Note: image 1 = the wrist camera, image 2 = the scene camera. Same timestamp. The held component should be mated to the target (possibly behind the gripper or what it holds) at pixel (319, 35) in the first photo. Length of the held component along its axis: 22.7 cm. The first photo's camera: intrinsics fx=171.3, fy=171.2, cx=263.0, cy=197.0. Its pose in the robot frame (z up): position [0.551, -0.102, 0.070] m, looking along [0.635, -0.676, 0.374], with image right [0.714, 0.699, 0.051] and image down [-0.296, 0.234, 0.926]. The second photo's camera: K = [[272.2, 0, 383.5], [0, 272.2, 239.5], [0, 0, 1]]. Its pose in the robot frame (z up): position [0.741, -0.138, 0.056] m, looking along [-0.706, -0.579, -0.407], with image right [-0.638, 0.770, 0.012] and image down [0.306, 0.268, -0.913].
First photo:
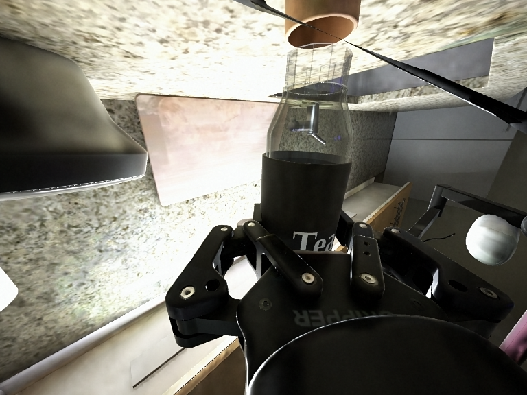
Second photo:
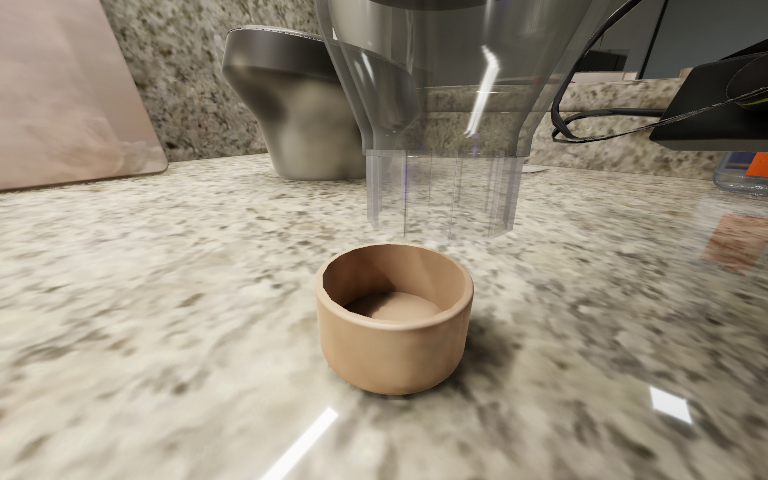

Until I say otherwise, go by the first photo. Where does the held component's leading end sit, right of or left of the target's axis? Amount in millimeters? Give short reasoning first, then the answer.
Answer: Leading end at (318, 56), target at (319, 35)
Gap along the axis ≈ 15.8 mm
Pushed straight in, it lands at (319, 25)
Its miss has a component of 0.0 px right
Scale that way ≈ 1.66 px/mm
Offset = 0.0 / 1.66 = 0.0 mm
Answer: 0.0 mm

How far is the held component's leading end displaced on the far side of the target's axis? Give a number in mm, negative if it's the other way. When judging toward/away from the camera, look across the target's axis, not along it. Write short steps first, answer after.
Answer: The first photo: leading end at (318, 56), target at (319, 35)
The second photo: leading end at (436, 219), target at (393, 273)
Let g be the gap along the axis, d the offset away from the first photo's camera, and s the offset to the right in the first photo
s ≈ 0.0 mm
In the first photo it looks 10.3 mm out along the axis: 0.94 g + 0.34 d = 10.3
In the second photo it looks 12.1 mm across the axis (right is positive): -0.92 d + 0.39 s = 12.1
Solving: g = 15.7 mm, d = -13.2 mm
Answer: -13.2
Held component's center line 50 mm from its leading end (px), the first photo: (307, 138)
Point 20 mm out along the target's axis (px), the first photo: (317, 70)
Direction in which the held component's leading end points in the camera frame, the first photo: [0.04, -0.93, -0.38]
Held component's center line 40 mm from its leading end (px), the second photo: (447, 60)
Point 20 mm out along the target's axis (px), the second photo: (395, 209)
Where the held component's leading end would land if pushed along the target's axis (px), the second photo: (432, 266)

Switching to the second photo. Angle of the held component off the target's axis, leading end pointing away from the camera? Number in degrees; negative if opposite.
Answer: -5
